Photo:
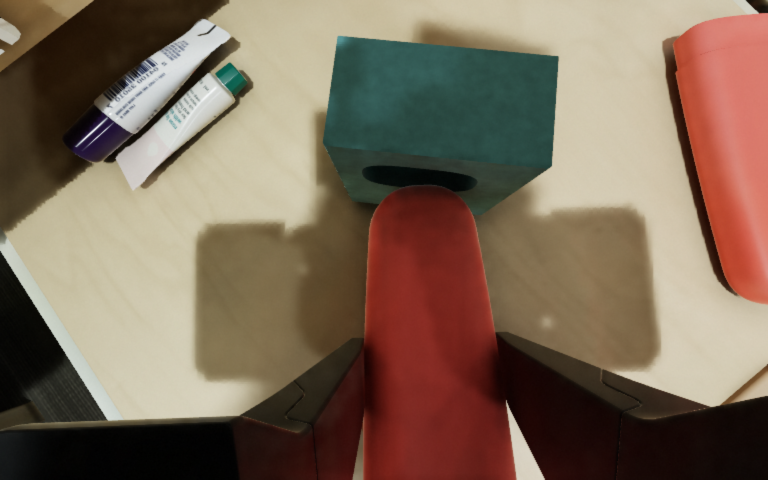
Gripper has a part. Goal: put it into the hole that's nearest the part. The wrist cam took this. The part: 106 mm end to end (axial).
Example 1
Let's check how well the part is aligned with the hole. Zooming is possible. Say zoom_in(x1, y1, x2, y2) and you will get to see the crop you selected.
zoom_in(210, 50, 620, 460)
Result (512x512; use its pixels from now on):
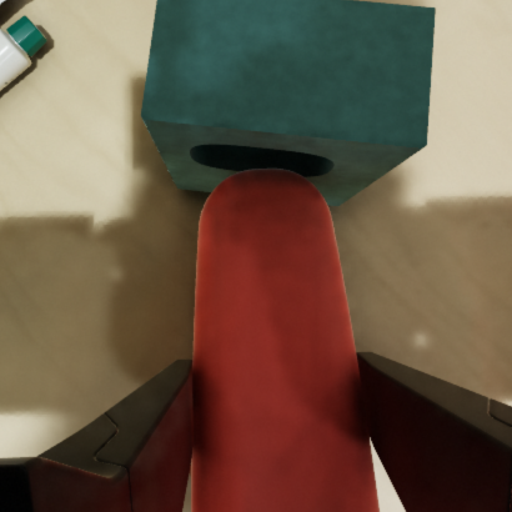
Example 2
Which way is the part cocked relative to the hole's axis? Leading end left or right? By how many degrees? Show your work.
Leading end at (260,174)
50 mm back along its center line: (273,366)
If it were straight, that would be at (240,362)
The difference has a component of 32.2 px right
At about 4.01 px/mm, that's 32.2 / 4.01 = 8.0 mm
Its back end leans asin(8.0 / 50) = 9° that way, so its leading end points left
=> 9° left
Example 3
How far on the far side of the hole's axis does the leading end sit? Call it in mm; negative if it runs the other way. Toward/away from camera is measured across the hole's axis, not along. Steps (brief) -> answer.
Leading end at (260,174), hole at (260,162)
Gap along the axis ≈ 1.1 mm
Pushed straight in, it lands at (261,170)
Its miss has a component of 8.1 px farther from the camera
Scale that way ≈ 1.08 px/mm
Offset = 8.1 / 1.08 = 7.5 mm
=> +7.5
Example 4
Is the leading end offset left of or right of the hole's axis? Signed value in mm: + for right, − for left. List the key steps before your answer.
Leading end at (260,174), hole at (260,162)
Gap along the axis ≈ 1.1 mm
Pushed straight in, it lands at (261,170)
Its miss has a component of 1.7 px right
Scale that way ≈ 3.82 px/mm
Offset = 1.7 / 3.82 = 0.4 mm
=> +0.4
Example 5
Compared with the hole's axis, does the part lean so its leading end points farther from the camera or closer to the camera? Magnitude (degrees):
7° farther
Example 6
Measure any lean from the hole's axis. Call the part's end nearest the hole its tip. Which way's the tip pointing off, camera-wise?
Away from the camera.
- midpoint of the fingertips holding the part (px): (268,376)
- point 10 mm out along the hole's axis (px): (256,200)
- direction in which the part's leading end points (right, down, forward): [-0.04, -0.97, 0.23]
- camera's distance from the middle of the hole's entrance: 11.0 cm
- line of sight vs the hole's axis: 73°
